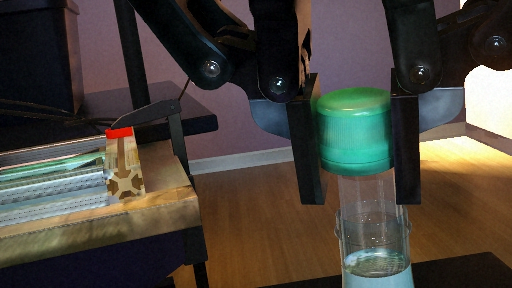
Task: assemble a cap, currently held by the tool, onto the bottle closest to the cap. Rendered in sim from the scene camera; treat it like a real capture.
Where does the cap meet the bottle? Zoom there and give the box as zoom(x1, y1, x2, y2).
zoom(270, 40, 440, 210)
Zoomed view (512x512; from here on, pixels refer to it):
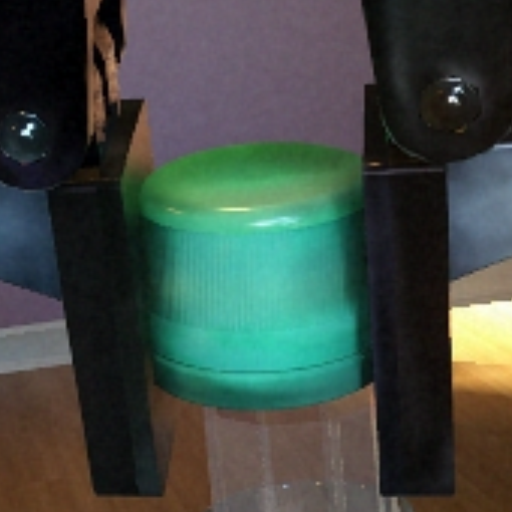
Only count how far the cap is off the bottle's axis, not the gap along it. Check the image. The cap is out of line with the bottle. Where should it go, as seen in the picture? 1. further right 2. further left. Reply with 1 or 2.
1
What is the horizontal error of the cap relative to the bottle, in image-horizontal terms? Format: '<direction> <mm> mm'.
left 2.4 mm
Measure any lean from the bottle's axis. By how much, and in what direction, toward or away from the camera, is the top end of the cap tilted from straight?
8.4° toward the camera
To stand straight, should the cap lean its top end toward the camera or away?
away
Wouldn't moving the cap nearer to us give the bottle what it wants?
No
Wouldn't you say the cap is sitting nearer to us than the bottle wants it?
Yes
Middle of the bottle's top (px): [293, 400]
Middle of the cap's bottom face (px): [267, 359]
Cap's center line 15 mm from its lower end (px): [258, 225]
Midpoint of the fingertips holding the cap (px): [276, 447]
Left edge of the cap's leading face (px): [145, 366]
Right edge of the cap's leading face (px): [392, 352]
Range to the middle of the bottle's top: 18.3 cm
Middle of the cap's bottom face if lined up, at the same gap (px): [289, 350]
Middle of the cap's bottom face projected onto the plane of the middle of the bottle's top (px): [271, 409]
